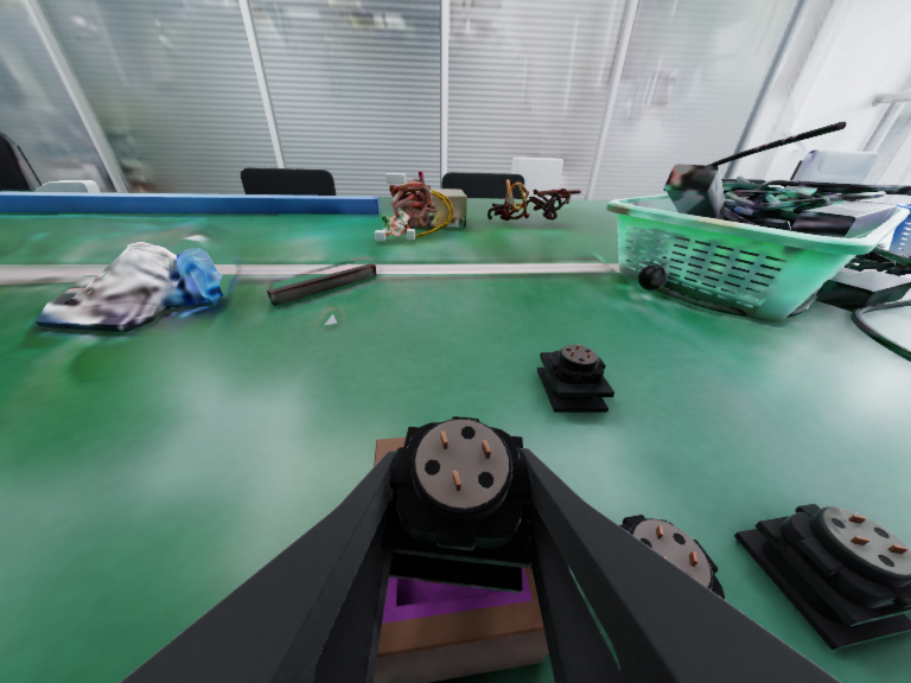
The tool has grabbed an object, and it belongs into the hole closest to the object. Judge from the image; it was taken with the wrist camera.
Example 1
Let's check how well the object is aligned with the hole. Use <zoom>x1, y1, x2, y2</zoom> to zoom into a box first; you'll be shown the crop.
<zoom>330, 313, 700, 683</zoom>
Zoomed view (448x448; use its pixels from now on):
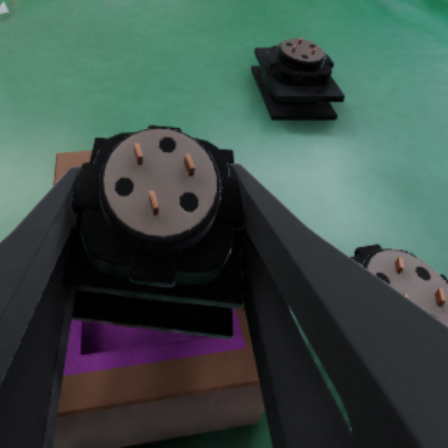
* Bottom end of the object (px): [156, 236]
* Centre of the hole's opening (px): [145, 260]
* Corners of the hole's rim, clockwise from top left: [81, 203], [193, 192], [229, 333], [76, 356]
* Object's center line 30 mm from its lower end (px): [159, 188]
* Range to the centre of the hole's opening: 14.8 cm
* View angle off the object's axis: 20°
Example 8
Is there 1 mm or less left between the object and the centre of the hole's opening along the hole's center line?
No
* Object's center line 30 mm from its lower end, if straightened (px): [160, 168]
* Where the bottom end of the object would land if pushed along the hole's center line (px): [154, 275]
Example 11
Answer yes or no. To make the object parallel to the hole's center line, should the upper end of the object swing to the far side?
Yes
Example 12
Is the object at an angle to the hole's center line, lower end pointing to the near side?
No
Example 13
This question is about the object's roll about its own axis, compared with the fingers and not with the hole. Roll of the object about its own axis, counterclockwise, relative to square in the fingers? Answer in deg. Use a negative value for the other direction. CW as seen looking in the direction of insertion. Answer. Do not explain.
-7
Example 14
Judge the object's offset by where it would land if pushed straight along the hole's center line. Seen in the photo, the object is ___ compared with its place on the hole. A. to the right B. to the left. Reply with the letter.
A
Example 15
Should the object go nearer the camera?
No
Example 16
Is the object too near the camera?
Yes
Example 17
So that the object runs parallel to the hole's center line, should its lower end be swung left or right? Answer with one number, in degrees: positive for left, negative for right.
0
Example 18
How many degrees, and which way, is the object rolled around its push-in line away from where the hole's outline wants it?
13° clockwise.
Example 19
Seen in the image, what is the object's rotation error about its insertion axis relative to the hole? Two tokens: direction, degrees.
clockwise 13
